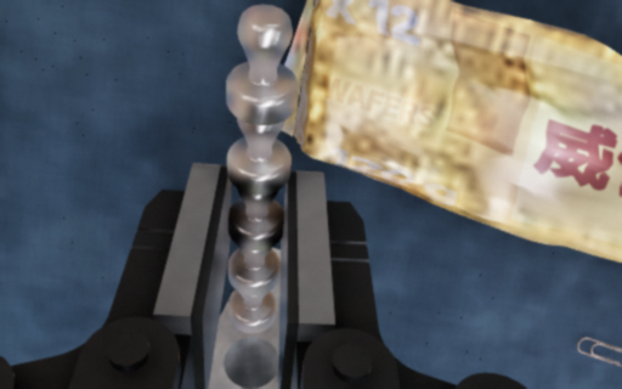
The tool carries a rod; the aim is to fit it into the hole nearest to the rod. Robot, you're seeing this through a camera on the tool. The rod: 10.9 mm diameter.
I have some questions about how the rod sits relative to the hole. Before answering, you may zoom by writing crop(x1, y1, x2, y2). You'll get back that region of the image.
crop(110, 159, 340, 389)
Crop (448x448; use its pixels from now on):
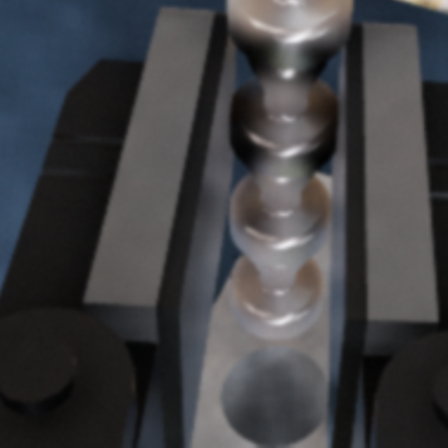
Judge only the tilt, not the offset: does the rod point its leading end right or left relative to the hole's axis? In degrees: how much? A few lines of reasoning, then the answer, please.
Leading end at [276, 301]
30 mm back along its center line: [283, 146]
If it were straight, that would be at [280, 145]
The difference has a component of 3.5 px right
At about 9.98 px/mm, that's 3.5 / 9.98 = 0.4 mm
Its back end leans asin(0.4 / 30) = 1° that way, so its leading end points left
Answer: left, 1 degree
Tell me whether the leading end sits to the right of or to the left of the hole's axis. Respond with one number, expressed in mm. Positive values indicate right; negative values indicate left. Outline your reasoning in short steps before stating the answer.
Leading end at [276, 301], hole at [275, 395]
Gap along the axis ≈ 20.9 mm
Pushed straight in, it lands at [274, 384]
Its miss has a component of 1.3 px left
Scale that way ≈ 7.6 px/mm
Offset = 1.3 / 7.6 = 0.2 mm
Answer: -0.2
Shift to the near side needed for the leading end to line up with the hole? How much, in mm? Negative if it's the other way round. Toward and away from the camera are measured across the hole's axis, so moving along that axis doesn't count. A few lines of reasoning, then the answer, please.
Leading end at [276, 301], hole at [275, 395]
Gap along the axis ≈ 20.9 mm
Pushed straight in, it lands at [274, 384]
Its miss has a component of 11.1 px to the far side
Scale that way ≈ 6.99 px/mm
Offset = 11.1 / 6.99 = 1.6 mm
Answer: +1.6
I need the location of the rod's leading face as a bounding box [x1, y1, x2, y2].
[230, 262, 322, 342]
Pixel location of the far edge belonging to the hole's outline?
[276, 346]
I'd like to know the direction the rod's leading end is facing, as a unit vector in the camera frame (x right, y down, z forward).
[-0.10, 0.67, 0.74]
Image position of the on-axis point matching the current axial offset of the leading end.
[277, 313]
